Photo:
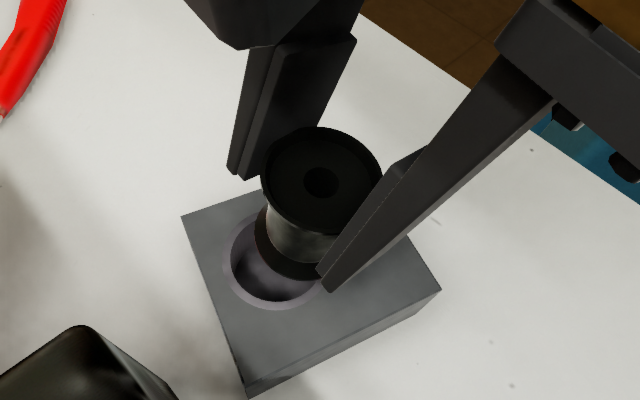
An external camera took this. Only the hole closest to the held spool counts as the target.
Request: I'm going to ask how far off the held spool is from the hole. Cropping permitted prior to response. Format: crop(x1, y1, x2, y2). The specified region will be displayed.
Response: crop(150, 80, 410, 340)
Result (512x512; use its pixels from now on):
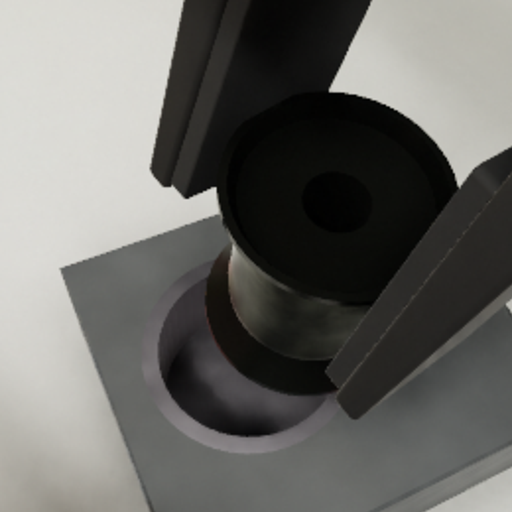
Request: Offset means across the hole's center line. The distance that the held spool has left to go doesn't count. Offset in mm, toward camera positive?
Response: -2 mm
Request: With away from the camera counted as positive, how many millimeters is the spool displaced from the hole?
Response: 2 mm
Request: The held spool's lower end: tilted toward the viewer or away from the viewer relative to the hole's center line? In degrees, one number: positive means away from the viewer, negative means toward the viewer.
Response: 1
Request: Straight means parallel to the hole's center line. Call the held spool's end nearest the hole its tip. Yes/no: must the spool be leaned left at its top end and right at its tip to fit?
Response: yes
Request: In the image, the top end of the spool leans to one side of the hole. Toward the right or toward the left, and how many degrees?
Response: Toward the right, 4°
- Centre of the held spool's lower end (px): (302, 303)
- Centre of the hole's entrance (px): (251, 347)
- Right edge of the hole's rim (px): (341, 357)
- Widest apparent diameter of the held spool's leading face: 193 px
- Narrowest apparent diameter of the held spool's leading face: 174 px
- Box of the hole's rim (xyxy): [158, 267, 342, 436]
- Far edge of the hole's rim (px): (262, 267)
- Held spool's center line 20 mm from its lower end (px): (323, 243)
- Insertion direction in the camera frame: [-0.11, 0.52, 0.85]
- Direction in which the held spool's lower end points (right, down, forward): [-0.18, 0.49, 0.85]
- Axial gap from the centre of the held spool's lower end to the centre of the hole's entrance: 14 mm
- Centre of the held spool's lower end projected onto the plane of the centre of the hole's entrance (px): (296, 339)
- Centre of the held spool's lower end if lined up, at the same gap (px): (253, 311)
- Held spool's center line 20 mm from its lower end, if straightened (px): (314, 239)
